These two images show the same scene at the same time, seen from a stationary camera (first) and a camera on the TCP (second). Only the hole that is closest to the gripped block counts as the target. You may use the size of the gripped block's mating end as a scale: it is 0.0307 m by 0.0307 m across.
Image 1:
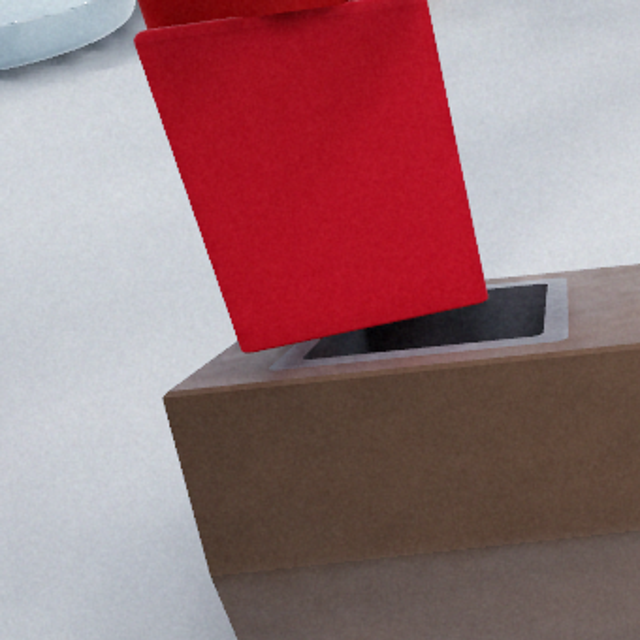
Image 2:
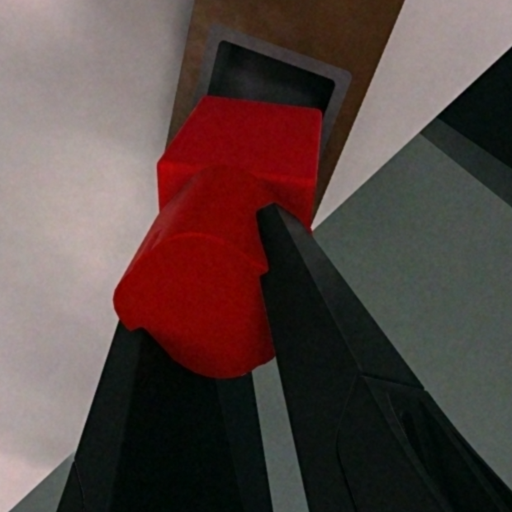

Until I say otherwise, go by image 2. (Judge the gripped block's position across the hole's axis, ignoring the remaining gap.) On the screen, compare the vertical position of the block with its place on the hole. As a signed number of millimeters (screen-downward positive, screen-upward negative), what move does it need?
-9.2 mm
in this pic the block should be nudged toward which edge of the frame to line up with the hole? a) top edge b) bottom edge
a
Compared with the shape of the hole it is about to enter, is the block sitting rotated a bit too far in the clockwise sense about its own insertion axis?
No
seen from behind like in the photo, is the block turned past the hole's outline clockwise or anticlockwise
anticlockwise
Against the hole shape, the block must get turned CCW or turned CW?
CW
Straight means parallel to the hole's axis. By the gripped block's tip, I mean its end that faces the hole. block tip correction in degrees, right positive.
6
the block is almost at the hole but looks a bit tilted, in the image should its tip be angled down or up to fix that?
its tip should be angled down.
